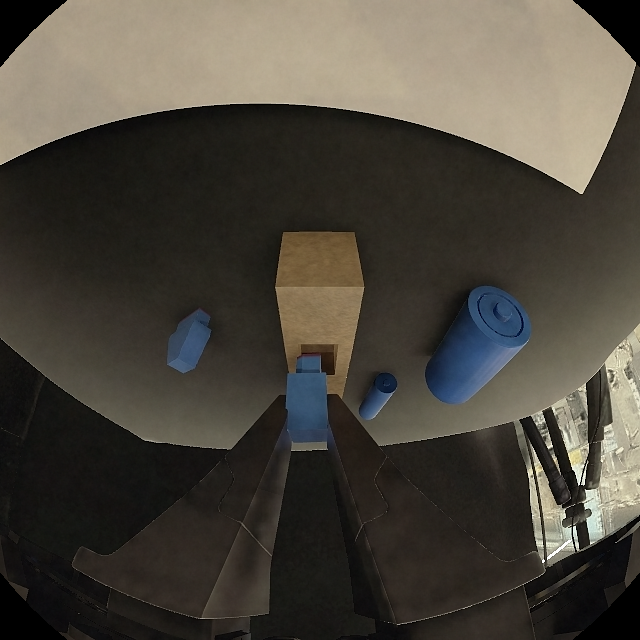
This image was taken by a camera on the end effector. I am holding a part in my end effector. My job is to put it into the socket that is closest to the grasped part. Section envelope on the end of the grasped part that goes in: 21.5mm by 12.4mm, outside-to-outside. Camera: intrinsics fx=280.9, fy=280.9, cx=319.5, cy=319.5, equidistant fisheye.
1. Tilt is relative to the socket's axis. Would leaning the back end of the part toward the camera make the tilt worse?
No
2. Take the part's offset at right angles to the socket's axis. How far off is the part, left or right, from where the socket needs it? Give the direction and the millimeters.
3 mm left
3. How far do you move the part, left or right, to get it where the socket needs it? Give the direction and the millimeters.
3 mm right
